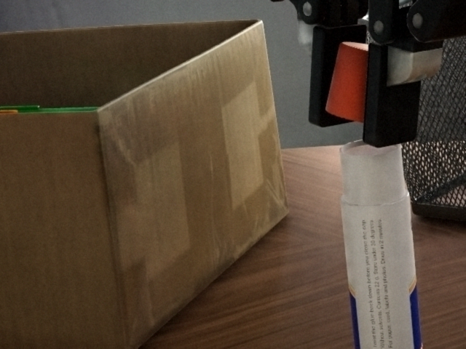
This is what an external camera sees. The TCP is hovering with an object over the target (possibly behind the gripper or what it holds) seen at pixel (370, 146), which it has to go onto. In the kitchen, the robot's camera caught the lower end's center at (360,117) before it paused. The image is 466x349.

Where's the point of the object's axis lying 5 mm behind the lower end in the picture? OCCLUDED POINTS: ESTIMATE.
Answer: (363,104)
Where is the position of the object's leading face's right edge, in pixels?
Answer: (395,124)
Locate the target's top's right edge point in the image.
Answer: (401,143)
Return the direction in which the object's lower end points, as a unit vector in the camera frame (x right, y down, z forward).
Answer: [-0.19, 0.96, 0.20]
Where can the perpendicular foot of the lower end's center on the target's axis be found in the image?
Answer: (367,117)
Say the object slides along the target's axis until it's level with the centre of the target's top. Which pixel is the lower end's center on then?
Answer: (363,146)
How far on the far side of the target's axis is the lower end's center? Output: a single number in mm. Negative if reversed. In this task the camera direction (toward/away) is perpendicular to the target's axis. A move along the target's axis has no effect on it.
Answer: 1.4
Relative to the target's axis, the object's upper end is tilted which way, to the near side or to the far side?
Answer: Far side
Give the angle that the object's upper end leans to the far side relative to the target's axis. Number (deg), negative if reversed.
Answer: 6
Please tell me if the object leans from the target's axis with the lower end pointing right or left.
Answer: Left
